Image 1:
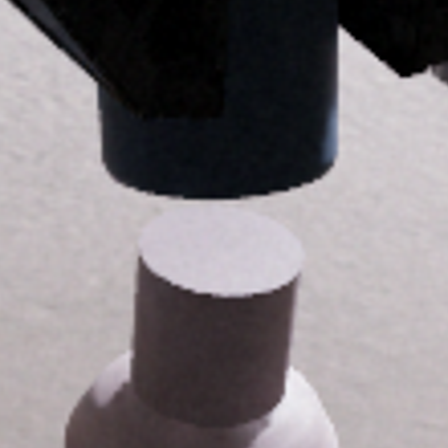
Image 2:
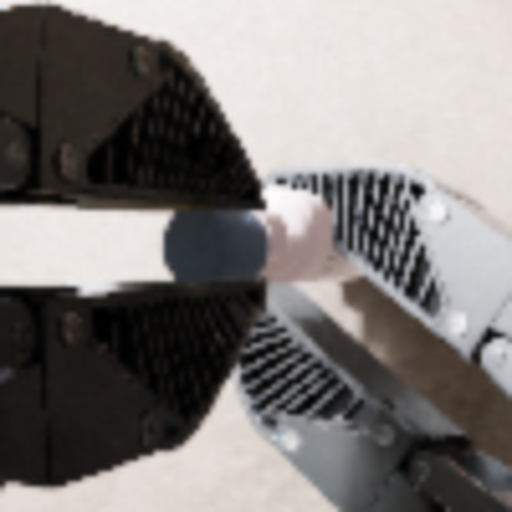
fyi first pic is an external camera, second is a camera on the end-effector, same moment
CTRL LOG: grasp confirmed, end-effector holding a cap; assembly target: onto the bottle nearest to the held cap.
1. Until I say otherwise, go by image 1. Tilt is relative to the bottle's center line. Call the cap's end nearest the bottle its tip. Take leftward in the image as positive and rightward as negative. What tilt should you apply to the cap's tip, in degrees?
7°
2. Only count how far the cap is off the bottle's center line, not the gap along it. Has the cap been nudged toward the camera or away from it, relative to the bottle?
Toward it
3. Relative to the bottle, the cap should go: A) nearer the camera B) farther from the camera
B
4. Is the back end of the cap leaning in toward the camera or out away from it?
away
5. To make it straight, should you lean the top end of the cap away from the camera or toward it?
toward
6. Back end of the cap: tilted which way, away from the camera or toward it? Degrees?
Away from the camera, 12°
